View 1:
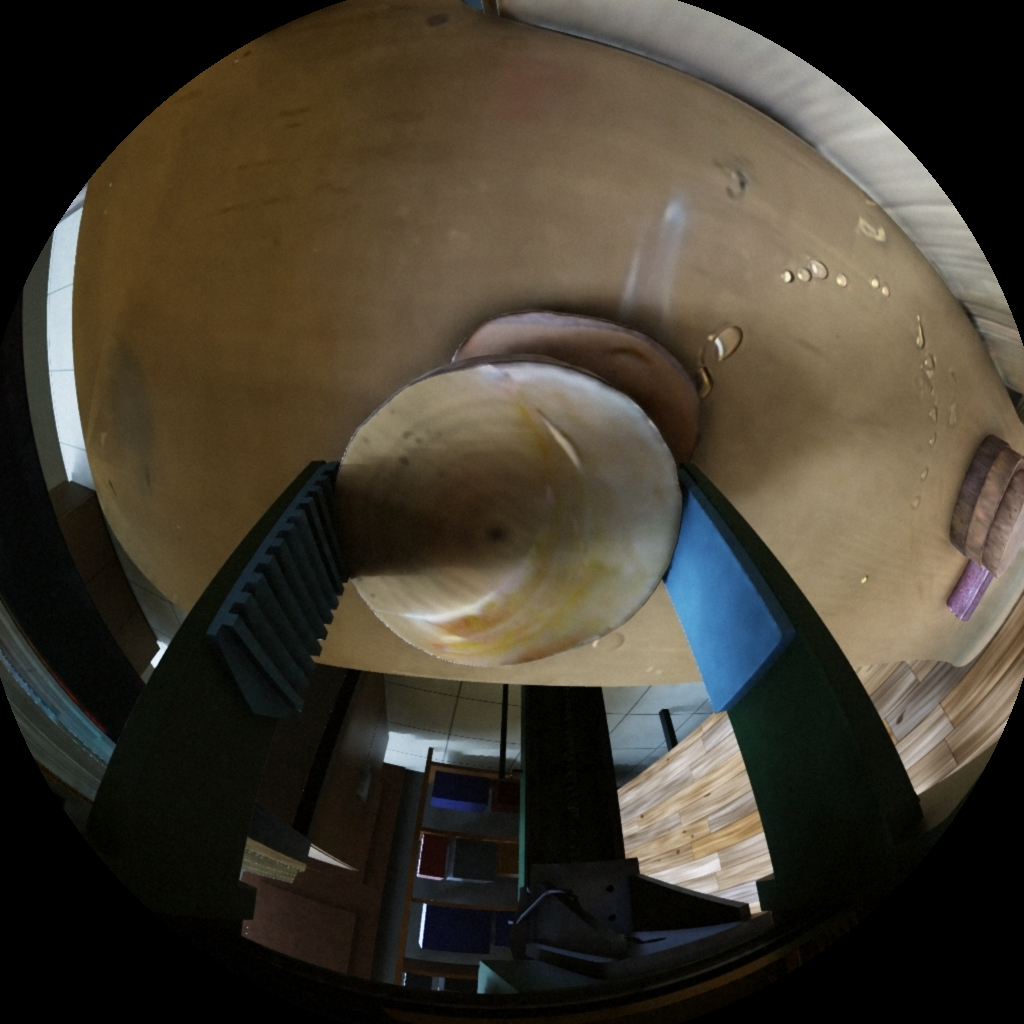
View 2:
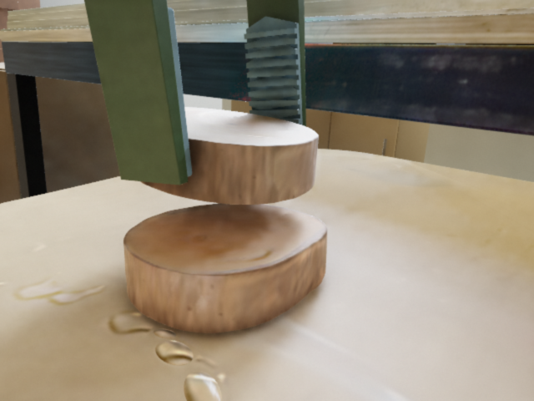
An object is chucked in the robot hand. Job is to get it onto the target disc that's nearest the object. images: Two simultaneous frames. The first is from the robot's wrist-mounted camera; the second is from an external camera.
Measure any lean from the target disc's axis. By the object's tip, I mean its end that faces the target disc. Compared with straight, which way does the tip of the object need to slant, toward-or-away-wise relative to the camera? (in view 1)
Toward the camera

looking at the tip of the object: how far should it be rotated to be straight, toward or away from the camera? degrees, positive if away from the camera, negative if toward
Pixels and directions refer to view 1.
-4.2°

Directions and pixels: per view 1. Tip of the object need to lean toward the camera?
Yes

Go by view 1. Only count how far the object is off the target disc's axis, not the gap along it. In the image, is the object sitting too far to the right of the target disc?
No

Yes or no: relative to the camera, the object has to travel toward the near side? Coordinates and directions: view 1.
Yes
